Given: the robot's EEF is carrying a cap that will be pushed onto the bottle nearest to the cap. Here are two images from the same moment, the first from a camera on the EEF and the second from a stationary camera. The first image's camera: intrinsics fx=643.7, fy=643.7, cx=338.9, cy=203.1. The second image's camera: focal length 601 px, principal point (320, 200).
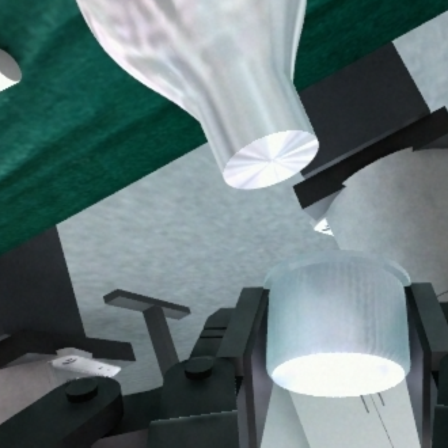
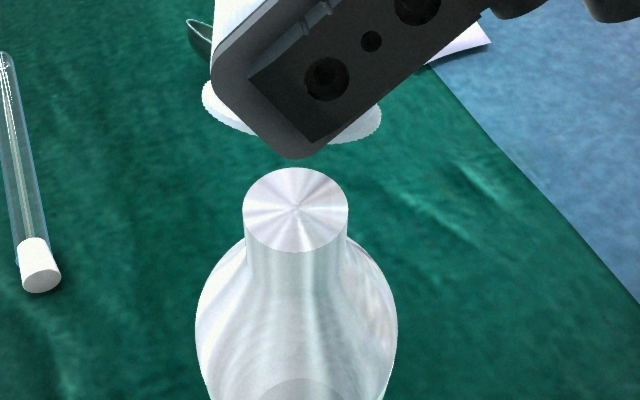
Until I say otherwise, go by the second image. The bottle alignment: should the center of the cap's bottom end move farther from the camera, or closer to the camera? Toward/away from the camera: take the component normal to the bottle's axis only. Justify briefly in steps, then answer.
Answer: The second image: leading end at (292, 106), bottle at (295, 207)
The first image: leading end at (337, 285), bottle at (272, 161)
Let g be the gap along the axis, d the offset away from the second image's camera, and s the offset to the right in the second image
s ≈ 0.1 mm
In the second image it looks 19.7 mm out along the axis: 0.59 g + 0.8 d = 19.7
In the first image it looks 32.9 mm out along the axis: 0.89 g - 0.07 d - 0.45 s = 32.9
Solving: g = 36.8 mm, d = -2.5 mm
Answer: Farther

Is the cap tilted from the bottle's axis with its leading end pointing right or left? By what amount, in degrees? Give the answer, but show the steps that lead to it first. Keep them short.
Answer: Leading end at (292, 106)
10 mm back along its center line: (298, 55)
If it were straight, that would be at (290, 65)
The difference has a component of 8.5 px right
At about 5.44 px/mm, that's 8.5 / 5.44 = 1.6 mm
Its rear end leans asin(1.6 / 10) = 9° that way, so its leading end points left
Answer: 9 degrees left

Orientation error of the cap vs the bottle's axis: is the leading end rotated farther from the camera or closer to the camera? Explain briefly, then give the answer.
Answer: If it were straight, the cap would be seen about 46° from end-on
It's seen about 69° from end-on
Its rear end leans 69 - 46 = 23° farther from the camera, so its leading end points closer to the camera
Answer: Closer
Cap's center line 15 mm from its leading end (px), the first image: (338, 345)
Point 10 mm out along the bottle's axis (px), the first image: (286, 194)
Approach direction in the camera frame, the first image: [-0.39, -0.85, 0.36]
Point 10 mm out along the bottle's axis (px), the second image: (294, 181)
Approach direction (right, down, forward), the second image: [-0.01, 0.60, 0.80]
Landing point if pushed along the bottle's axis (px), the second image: (296, 216)
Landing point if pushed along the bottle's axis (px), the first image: (281, 158)

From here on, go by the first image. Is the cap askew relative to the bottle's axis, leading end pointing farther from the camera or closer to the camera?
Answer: Farther
